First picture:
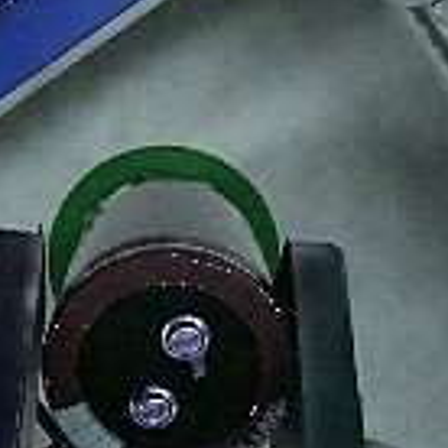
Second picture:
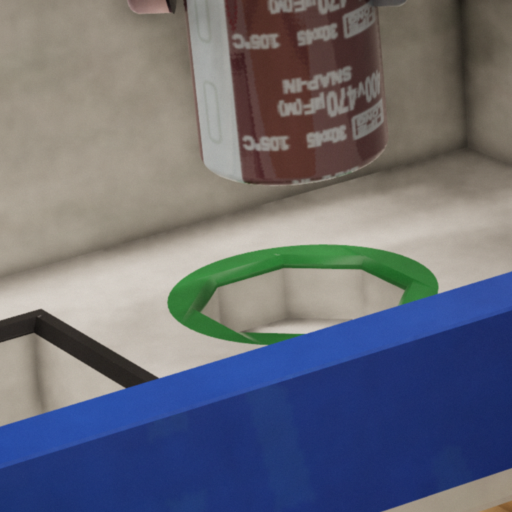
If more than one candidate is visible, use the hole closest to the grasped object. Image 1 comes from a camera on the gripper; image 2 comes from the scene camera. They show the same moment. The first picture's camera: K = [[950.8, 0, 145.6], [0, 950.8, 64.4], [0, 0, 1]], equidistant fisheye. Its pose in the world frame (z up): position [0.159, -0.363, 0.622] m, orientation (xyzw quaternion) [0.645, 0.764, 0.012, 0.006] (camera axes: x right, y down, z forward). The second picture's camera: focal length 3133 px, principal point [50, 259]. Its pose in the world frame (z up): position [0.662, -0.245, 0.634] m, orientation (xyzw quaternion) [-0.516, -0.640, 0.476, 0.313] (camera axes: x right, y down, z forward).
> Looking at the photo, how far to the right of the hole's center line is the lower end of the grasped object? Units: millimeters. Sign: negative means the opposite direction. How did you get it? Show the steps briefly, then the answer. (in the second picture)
Leading end at [294, 153], hole at [301, 293]
Gap along the axis ≈ 22.6 mm
Pushed straight in, it lands at [303, 283]
Its miss has a component of 2.1 px to the right
Scale that way ≈ 6.15 px/mm
Offset = 2.1 / 6.15 = 0.3 mm
Answer: 0.3
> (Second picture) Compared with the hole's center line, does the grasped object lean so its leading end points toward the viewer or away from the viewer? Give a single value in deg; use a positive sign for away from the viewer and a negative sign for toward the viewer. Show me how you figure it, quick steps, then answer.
Leading end at [294, 153]
20 mm back along its center line: [283, 36]
If it were straight, that would be at [286, 34]
The difference has a component of 1.3 px toward the viewer
At about 1.83 px/mm, that's 1.3 / 1.83 = 0.7 mm
Its tail end leans asin(0.7 / 20) = 2° that way, so its leading end points away from the viewer
Answer: 2
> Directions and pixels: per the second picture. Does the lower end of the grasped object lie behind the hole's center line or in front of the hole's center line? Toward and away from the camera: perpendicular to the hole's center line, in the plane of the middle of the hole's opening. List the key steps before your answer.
The second picture: leading end at [294, 153], hole at [301, 293]
The first picture: leading end at [167, 268], hole at [163, 260]
Let g be the gap along the axis, d the offset away from the second picture's camera, and s the offset to the right in the second picture
s ≈ 0.3 mm
In the second picture it looks 22.5 mm out along the axis: 0.93 g + 0.37 d = 22.5
In the first picture it looks 1.4 mm out along the axis: 0.23 g - 0.97 d + 0.05 s = 1.4
Solving: g = 22.6 mm, d = 3.9 mm
Answer: behind
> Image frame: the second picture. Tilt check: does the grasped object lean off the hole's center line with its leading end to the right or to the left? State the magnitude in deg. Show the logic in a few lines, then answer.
Leading end at [294, 153]
20 mm back along its center line: [283, 36]
If it were straight, that would be at [286, 34]
The difference has a component of 3.3 px to the left
At about 6.32 px/mm, that's 3.3 / 6.32 = 0.5 mm
Its tail end leans asin(0.5 / 20) = 1° that way, so its leading end points to the right
Answer: right, 1 degree
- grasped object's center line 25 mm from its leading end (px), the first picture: [168, 317]
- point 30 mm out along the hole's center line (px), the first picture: [168, 304]
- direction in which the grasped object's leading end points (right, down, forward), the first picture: [0.02, -0.06, 1.00]
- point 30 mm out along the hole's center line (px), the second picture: [290, 118]
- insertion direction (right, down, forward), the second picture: [0.09, 0.93, 0.35]
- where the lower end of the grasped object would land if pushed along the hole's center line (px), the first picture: [164, 240]
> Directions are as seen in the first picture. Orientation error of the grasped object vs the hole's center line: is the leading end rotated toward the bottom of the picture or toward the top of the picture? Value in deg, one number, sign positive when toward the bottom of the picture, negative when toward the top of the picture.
-2
